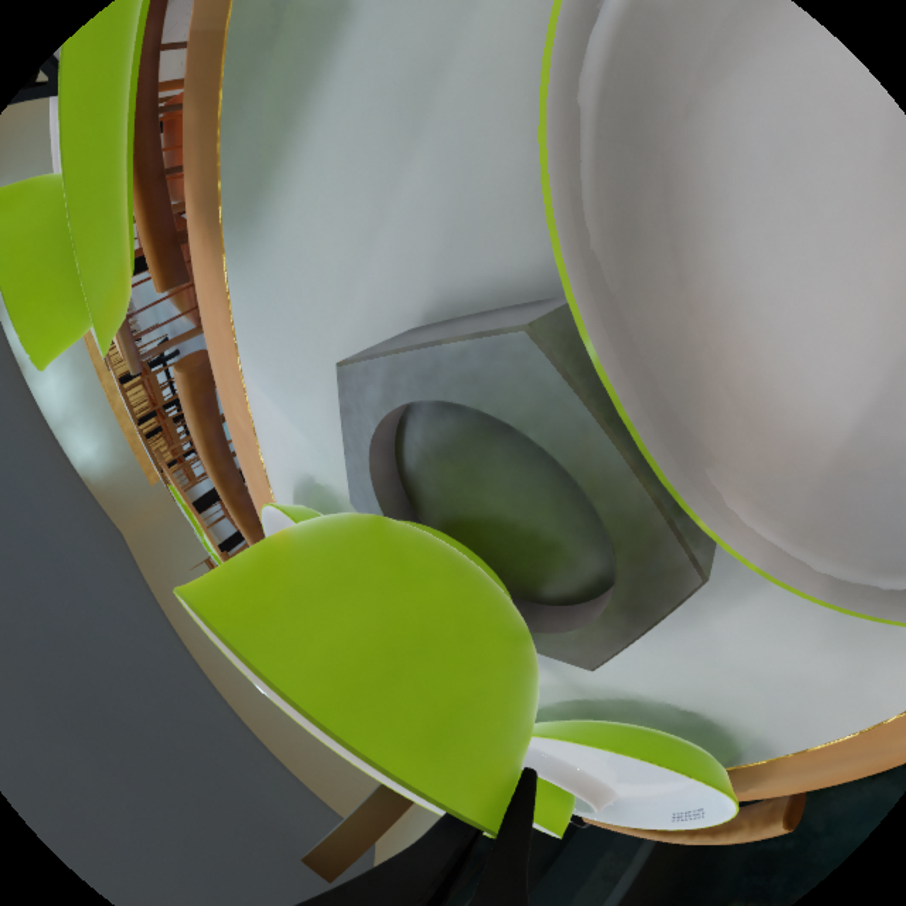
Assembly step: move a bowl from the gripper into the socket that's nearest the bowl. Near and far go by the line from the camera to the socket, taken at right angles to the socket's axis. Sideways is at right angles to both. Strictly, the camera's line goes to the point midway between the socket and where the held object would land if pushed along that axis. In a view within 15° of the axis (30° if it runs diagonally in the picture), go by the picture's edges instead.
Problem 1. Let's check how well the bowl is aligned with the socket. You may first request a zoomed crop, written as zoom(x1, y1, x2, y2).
zoom(240, 330, 730, 820)
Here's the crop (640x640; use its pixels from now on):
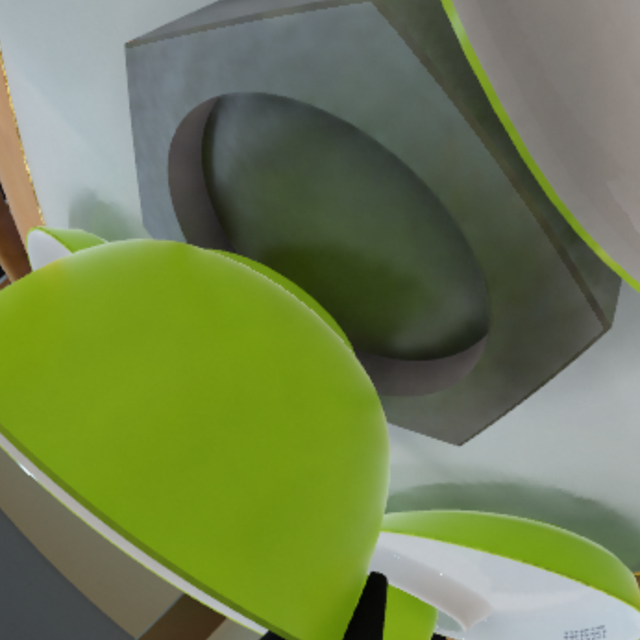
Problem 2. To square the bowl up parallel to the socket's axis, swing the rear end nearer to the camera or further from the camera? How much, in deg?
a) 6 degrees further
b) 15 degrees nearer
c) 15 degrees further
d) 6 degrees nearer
a
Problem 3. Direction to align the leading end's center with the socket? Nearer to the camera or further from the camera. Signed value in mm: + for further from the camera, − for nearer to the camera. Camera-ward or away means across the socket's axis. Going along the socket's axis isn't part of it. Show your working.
Leading end at [256, 335], socket at [304, 269]
Gap along the axis ≈ 6.8 mm
Pushed straight in, it lands at [271, 319]
Its miss has a component of 58.4 px further from the camera
Scale that way ≈ 1.89 px/mm
Offset = 58.4 / 1.89 = 30.9 mm
So: -30.9
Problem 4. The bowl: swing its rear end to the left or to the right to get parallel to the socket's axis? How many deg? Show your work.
Leading end at [256, 335]
50 mm back along its center line: [143, 480]
If it were straight, that would be at [126, 468]
The difference has a component of 19.7 px to the right
At about 4.29 px/mm, that's 19.7 / 4.29 = 4.6 mm
Its rear end leans asin(4.6 / 50) = 5° that way, so its leading end points to the left
So: left, 5 degrees
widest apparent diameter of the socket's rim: 382 px
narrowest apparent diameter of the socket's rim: 223 px
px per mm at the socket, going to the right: 4.4
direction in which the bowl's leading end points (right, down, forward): [0.49, -0.50, 0.71]
